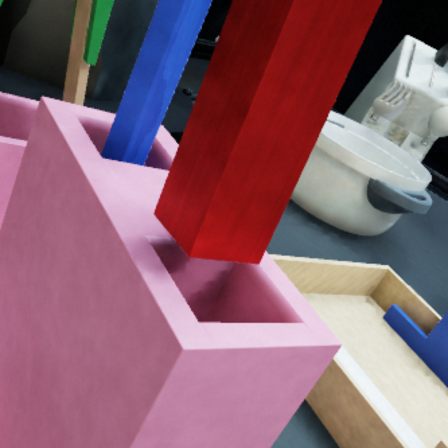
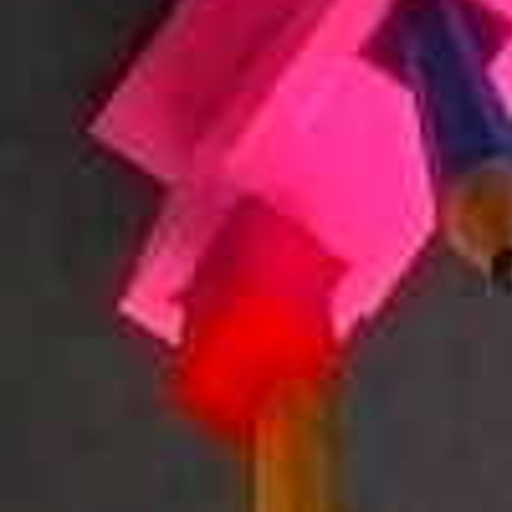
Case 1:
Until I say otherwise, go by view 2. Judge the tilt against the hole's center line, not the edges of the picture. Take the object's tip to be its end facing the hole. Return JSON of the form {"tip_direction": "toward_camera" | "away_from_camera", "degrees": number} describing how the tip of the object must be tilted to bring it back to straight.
{"tip_direction": "toward_camera", "degrees": 5}

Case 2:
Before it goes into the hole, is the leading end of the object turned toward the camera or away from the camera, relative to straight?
away

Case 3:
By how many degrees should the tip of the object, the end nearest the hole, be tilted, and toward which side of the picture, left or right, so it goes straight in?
3° to the right

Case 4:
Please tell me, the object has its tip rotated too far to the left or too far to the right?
Too far to the left.

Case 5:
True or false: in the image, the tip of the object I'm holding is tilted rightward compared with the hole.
False

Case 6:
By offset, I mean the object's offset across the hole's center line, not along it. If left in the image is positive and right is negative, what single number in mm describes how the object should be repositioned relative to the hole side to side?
-1 mm

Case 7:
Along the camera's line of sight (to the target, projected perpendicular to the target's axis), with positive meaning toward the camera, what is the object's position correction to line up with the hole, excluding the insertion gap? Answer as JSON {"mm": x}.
{"mm": -6}
